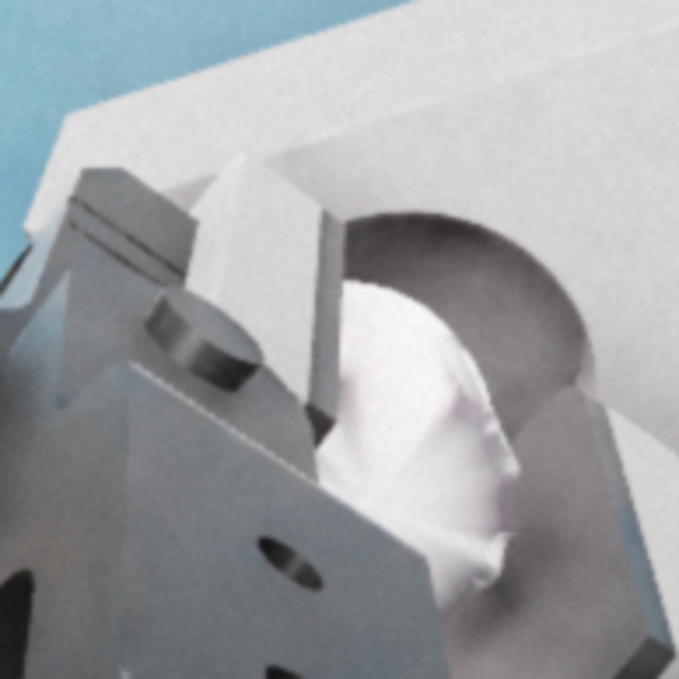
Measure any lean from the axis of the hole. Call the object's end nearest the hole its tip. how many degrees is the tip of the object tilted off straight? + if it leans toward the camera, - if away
-8°
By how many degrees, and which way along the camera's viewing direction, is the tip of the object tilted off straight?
8° away from the camera
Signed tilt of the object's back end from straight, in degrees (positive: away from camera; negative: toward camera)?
-8°
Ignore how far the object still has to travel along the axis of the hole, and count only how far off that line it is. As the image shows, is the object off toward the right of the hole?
No
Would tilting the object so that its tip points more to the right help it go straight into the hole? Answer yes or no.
yes
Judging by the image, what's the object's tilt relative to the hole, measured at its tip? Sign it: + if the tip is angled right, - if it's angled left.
-6°
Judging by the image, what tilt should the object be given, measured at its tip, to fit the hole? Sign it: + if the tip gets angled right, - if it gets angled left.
6°
